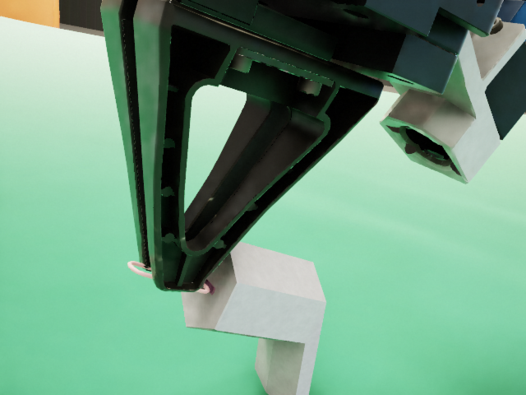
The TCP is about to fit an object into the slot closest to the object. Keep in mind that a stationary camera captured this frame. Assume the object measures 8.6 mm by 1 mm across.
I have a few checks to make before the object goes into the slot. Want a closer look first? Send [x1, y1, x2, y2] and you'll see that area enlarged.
[120, 190, 270, 340]
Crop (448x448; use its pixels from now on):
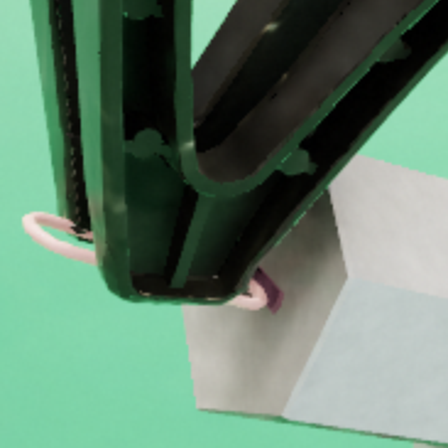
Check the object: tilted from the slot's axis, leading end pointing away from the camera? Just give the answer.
Yes
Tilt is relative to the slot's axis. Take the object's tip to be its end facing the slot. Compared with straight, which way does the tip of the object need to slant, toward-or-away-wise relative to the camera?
Toward the camera
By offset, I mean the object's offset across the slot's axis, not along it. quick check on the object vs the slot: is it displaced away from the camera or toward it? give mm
toward the camera, 2.2 mm
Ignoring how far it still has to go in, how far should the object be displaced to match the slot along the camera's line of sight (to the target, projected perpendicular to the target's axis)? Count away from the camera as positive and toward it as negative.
+2.2 mm
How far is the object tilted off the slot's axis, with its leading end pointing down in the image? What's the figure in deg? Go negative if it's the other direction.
4
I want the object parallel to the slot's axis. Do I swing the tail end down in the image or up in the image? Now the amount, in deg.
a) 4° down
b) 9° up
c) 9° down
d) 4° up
a
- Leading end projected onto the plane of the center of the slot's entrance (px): [266, 294]
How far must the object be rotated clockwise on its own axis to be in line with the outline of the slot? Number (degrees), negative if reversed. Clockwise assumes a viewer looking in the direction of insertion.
0
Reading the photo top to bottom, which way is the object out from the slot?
Toward the bottom
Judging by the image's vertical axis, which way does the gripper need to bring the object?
Up
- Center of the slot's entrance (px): [257, 278]
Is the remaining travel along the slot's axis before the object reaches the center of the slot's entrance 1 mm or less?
Yes
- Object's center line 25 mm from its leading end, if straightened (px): [45, 249]
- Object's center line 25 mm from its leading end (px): [54, 231]
